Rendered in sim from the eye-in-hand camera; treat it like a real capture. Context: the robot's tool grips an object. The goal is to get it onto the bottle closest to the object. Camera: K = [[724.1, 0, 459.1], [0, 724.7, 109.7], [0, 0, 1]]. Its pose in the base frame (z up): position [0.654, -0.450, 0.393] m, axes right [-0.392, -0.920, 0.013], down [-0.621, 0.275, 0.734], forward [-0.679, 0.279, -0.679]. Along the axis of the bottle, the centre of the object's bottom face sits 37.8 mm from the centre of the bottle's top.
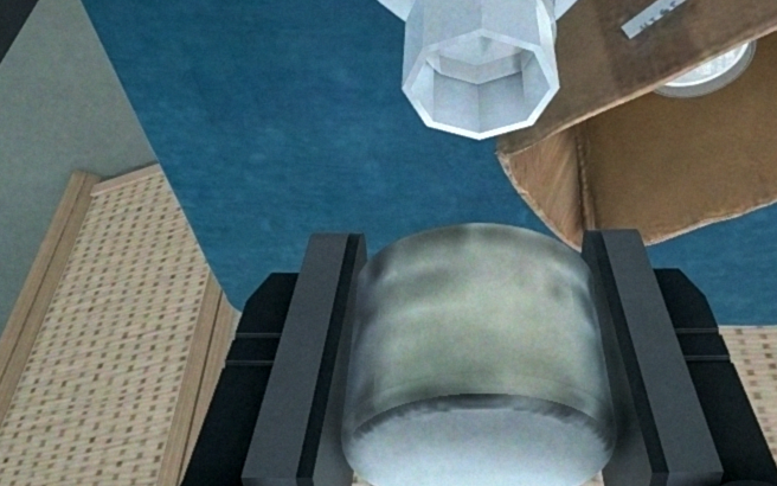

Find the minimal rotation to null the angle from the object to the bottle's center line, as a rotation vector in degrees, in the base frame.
[-2, -4, 0]
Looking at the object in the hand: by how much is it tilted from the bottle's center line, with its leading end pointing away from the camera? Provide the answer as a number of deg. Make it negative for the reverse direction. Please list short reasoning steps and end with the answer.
If it were straight, the object would be seen about 62° from end-on
It's seen about 57° from end-on
Its back end leans 62 - 57 = 5° nearer to the camera, so its leading end points further from the camera
Answer: +5
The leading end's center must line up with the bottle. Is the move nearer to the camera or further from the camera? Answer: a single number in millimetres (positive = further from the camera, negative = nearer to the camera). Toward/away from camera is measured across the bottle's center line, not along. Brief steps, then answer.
Leading end at (474, 297), bottle at (480, 88)
Gap along the axis ≈ 37.8 mm
Pushed straight on, it lands at (468, 95)
Its miss has a component of 6.2 px further from the camera
Scale that way ≈ 4.13 px/mm
Offset = 6.2 / 4.13 = 1.5 mm
Answer: -1.5
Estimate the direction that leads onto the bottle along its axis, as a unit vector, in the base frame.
[0.00, 0.00, -1.00]
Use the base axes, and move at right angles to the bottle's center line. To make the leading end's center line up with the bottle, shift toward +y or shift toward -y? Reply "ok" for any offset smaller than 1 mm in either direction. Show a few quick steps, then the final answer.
Move to the right ≈ 2.1 mm, along [-0.35, -0.94, 0.00]
Move further from the camera ≈ -1.5 mm, along [-0.94, 0.35, 0.00]
y: 2.1 × -0.94 + -1.5 × 0.35 = -2.5 mm
Answer: -y
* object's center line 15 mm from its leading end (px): (477, 406)
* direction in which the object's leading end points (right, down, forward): [-0.01, -0.68, 0.74]
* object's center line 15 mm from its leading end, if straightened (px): (478, 411)
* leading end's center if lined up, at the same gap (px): (490, 291)
